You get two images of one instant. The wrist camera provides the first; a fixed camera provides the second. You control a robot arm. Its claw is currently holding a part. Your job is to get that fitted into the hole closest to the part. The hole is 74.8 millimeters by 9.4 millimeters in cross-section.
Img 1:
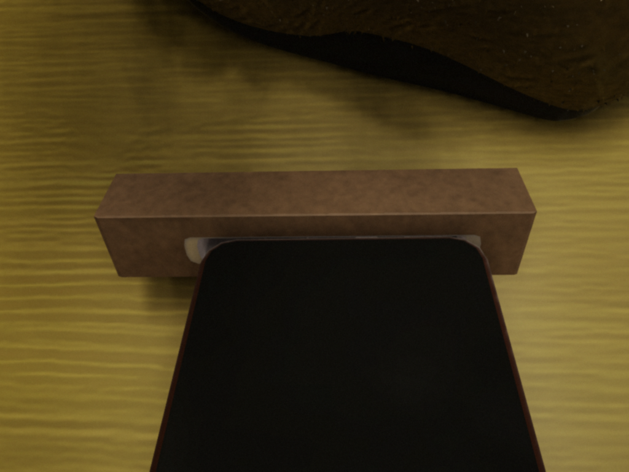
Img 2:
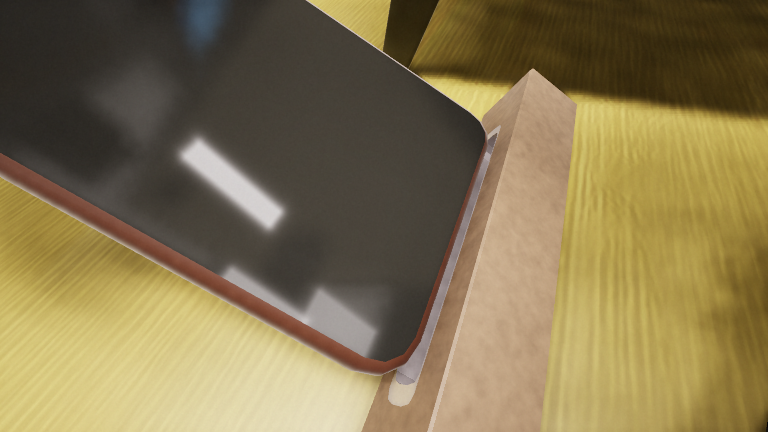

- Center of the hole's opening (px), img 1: (330, 249)
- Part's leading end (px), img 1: (341, 245)
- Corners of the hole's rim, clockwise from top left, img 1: (195, 238), (469, 236), (463, 260), (201, 262)
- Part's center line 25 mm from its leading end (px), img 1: (342, 321)
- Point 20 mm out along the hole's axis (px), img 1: (330, 304)
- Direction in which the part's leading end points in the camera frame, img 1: [0.03, -0.71, 0.70]
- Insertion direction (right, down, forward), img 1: [0.03, -0.67, 0.74]
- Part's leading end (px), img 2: (455, 230)
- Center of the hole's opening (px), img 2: (456, 230)
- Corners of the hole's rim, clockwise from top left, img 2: (478, 147), (498, 130), (415, 386), (392, 383)
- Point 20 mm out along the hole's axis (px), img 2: (391, 186)
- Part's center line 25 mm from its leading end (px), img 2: (364, 172)
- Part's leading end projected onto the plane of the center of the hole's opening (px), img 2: (462, 235)
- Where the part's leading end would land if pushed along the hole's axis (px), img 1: (341, 239)
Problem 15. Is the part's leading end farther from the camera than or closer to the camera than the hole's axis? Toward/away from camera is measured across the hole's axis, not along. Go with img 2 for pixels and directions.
Closer
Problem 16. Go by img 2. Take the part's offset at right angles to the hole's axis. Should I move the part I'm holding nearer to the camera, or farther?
I should move it farther.
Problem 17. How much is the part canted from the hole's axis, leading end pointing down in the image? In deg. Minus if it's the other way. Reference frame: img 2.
-2
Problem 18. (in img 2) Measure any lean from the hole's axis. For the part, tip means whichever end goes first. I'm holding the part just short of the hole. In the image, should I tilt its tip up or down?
Down
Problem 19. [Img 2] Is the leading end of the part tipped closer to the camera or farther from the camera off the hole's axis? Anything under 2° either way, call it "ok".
Closer
